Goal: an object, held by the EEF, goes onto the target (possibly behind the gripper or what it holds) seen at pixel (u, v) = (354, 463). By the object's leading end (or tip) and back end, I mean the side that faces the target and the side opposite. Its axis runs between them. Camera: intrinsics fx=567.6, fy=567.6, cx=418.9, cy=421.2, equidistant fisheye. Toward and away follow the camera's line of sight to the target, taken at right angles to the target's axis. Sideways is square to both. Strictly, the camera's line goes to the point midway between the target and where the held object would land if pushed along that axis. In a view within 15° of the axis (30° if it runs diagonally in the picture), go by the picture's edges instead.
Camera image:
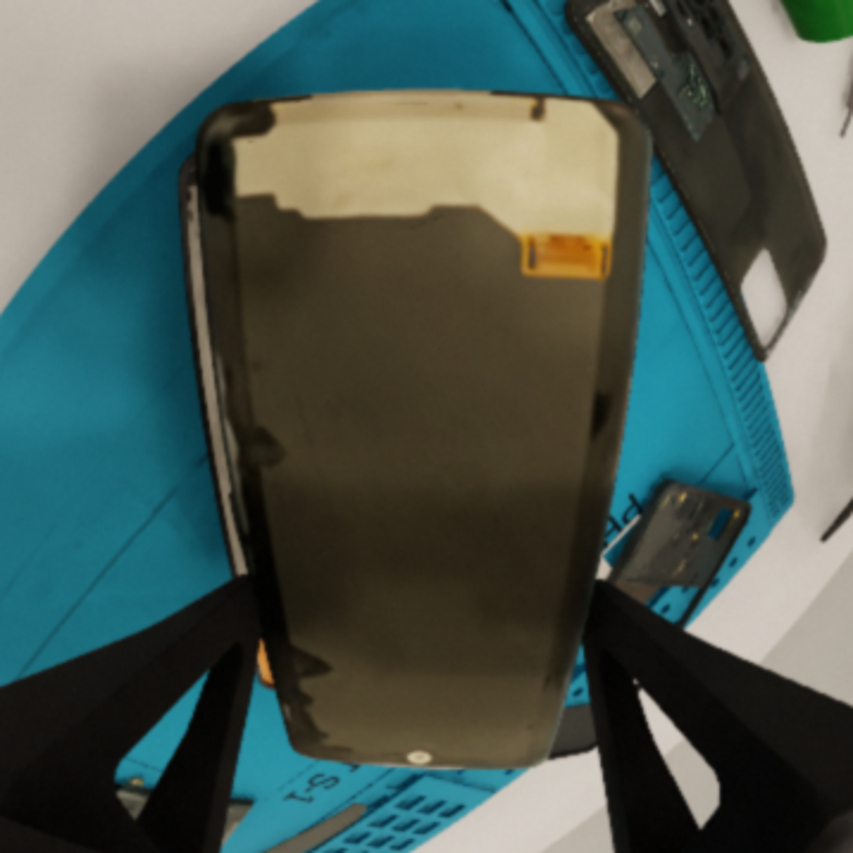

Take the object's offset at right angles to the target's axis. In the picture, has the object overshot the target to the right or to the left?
It has overshot to the right.

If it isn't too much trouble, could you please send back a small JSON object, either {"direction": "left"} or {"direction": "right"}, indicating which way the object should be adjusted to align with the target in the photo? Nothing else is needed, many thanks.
{"direction": "left"}

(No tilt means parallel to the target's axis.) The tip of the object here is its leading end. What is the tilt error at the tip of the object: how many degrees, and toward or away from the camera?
11° away from the camera

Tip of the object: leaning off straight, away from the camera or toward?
Away

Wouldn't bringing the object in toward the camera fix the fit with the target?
No

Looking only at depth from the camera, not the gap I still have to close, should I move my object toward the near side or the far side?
Toward the far side.

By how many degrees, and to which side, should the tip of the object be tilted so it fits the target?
22° to the left

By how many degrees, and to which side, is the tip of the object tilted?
22° to the right
